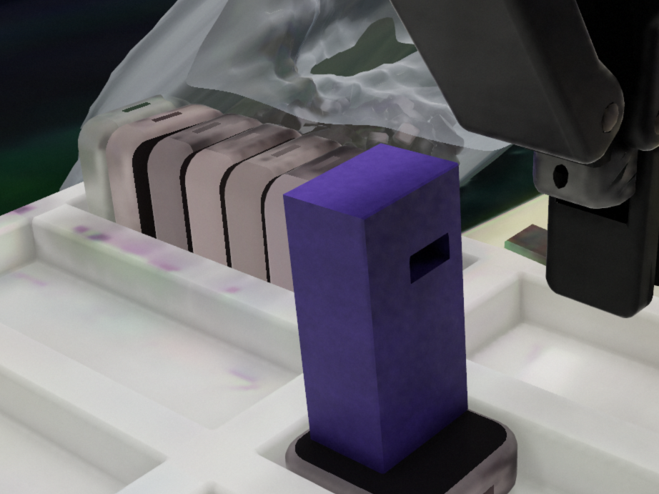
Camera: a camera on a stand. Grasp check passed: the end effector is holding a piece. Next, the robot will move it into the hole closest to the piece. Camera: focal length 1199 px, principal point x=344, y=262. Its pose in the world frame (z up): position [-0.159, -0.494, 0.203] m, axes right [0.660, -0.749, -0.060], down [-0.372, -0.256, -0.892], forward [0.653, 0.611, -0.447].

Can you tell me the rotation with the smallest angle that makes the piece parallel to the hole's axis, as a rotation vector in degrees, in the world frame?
[-5, 0, 2]

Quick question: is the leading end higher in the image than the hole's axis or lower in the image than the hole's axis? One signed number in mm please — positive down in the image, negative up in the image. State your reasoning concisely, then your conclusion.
Leading end at x=518, y=235, hole at x=429, y=257
Gap along the axis ≈ 23.9 mm
Pushed straight in, it lands at x=432, y=210
Its miss has a component of 45.8 px up in the image
Scale that way ≈ 4.26 px/mm
Offset = 45.8 / 4.26 = 10.8 mm
So: -10.8

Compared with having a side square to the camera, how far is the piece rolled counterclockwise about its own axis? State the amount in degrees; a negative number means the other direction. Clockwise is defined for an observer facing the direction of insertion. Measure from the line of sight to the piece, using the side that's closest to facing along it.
35

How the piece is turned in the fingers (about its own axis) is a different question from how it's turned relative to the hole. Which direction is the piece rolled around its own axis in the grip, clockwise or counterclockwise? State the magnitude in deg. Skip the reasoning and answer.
1° counterclockwise

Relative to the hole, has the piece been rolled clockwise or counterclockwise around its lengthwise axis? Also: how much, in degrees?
1° counterclockwise

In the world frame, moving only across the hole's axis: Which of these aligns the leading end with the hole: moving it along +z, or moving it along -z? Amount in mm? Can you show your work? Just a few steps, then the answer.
Move down in the image ≈ 10.7 mm, along [-0.52, 0.00, -0.85]
Move farther from the camera ≈ 4.9 mm, along [0.85, 0.00, -0.52]
z: 10.7 × -0.85 + 4.9 × -0.52 = -11.6 mm
So: 11.6 mm -z

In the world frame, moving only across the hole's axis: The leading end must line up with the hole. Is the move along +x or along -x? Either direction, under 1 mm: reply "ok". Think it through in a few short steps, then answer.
Move down in the image ≈ 10.7 mm, along [-0.52, 0.00, -0.85]
Move farther from the camera ≈ 4.9 mm, along [0.85, 0.00, -0.52]
x: 10.7 × -0.52 + 4.9 × 0.85 = -1.4 mm
So: -x

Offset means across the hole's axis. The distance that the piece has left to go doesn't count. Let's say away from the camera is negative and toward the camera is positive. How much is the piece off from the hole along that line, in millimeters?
+4.9 mm

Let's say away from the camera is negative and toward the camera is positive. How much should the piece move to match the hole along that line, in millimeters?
-4.9 mm

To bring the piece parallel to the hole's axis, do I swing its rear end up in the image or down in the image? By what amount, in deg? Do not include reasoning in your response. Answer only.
6° up

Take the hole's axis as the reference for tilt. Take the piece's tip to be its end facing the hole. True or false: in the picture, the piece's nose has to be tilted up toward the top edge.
False

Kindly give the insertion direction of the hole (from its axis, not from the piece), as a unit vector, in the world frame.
[0.00, 1.00, 0.00]
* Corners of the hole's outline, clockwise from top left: x=409, y=257, x=448, y=231, x=449, y=258, x=410, y=284
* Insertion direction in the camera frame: [-0.75, -0.26, 0.61]
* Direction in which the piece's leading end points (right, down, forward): [-0.73, -0.35, 0.59]
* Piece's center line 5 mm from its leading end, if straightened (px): x=537, y=240
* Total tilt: 6°
